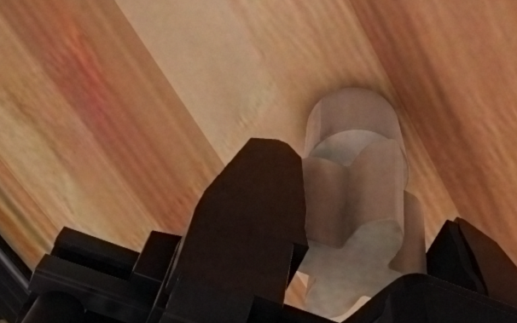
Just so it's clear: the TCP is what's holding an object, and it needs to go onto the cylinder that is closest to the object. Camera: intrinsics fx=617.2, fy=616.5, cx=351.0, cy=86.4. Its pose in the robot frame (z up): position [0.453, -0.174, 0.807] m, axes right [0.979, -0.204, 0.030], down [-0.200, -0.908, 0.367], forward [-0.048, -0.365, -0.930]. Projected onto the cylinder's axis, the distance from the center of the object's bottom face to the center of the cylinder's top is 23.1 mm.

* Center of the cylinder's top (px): (356, 176)
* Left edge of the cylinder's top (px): (302, 180)
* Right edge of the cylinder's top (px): (410, 172)

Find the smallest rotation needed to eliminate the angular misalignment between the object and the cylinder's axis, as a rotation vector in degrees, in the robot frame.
[-10, 7, 0]
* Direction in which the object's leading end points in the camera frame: [0.06, -0.53, 0.84]
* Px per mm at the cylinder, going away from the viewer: 3.2

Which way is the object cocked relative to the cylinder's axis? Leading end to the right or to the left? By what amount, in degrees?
Right, 6°

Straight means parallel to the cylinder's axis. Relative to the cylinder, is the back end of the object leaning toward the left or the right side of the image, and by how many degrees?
Toward the left side, 6 degrees

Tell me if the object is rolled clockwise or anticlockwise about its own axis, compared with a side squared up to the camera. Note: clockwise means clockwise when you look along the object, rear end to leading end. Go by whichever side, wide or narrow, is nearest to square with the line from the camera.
Anticlockwise

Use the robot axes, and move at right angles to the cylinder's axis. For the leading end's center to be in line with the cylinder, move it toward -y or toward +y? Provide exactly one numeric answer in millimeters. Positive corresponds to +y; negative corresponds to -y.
-9.8
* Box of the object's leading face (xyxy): [288, 136, 425, 235]
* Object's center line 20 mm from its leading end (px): (353, 255)

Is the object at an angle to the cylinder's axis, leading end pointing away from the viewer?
No

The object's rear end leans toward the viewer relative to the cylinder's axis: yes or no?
No
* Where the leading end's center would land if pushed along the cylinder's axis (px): (354, 143)
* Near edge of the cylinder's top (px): (352, 127)

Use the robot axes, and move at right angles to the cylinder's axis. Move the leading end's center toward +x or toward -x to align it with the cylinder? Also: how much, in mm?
-x, 1.6 mm
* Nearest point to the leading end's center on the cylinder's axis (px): (360, 225)

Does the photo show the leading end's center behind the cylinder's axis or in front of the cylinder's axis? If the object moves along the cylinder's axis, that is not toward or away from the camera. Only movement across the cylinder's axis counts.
In front

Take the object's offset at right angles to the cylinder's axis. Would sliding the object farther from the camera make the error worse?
No
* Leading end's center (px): (358, 189)
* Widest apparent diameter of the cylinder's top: 107 px
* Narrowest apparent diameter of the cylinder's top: 93 px

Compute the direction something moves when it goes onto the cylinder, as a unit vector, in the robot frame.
[0.00, 0.00, -1.00]
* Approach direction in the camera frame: [-0.03, -0.37, 0.93]
